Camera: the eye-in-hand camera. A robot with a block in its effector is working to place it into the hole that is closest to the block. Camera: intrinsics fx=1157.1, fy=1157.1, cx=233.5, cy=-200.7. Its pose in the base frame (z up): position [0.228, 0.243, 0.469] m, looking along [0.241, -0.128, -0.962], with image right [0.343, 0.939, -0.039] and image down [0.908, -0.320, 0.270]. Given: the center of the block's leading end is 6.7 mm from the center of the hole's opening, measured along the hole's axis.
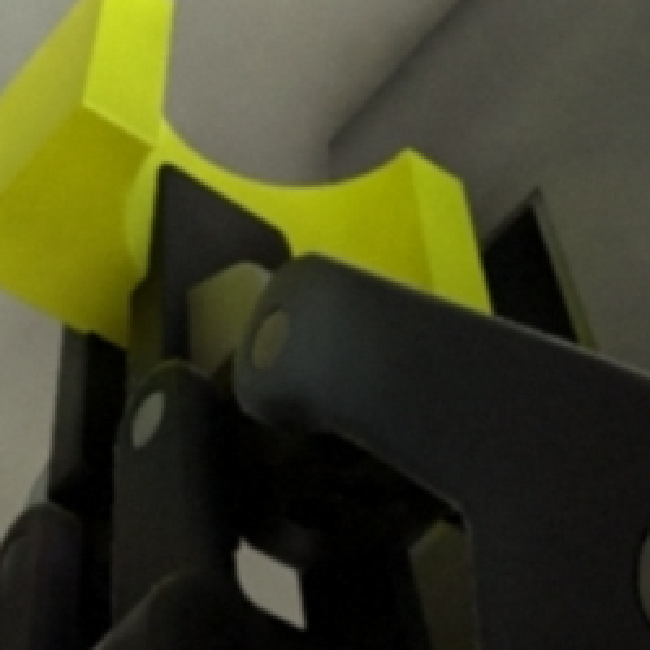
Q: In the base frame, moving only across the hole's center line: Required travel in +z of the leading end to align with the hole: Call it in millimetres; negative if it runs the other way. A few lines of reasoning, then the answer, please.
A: Move down in the image ≈ -0.2 mm, along [0.46, -0.73, 0.50]
Move away from the camera ≈ -8.0 mm, along [0.27, -0.42, -0.87]
z: -0.2 × 0.5 + -8.0 × -0.87 = 6.9 mm
Answer: +6.9

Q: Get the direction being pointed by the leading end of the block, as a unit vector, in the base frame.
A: [0.83, 0.54, -0.11]

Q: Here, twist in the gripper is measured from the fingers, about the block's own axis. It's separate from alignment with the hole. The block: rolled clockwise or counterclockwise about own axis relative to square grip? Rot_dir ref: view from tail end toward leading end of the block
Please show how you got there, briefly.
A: Across its leading end, its midline runs from [339, 380] to [478, 257]
Square in the fingers, that would run from [341, 391] to [475, 247]
So it's rolled about 7° clockwise
Answer: Clockwise

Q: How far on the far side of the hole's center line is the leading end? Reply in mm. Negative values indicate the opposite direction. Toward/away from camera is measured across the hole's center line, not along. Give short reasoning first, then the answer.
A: Leading end at [407, 320], hole at [473, 364]
Gap along the axis ≈ 6.7 mm
Pushed straight in, it lands at [445, 347]
Its miss has a component of 33.2 px away from the camera
Scale that way ≈ 4.16 px/mm
Offset = 33.2 / 4.16 = 8.0 mm
Answer: +8.0

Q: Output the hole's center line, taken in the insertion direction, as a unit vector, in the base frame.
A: [0.84, 0.54, 0.00]

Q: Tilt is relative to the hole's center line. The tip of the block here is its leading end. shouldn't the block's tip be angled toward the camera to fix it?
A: yes

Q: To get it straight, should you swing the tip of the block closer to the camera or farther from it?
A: closer

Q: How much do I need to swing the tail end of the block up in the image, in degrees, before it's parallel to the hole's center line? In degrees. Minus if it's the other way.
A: +4

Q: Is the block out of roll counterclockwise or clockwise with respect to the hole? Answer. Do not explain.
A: Clockwise
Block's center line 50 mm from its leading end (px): [102, 142]
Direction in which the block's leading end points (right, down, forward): [0.80, 0.55, 0.23]
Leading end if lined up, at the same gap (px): [433, 337]
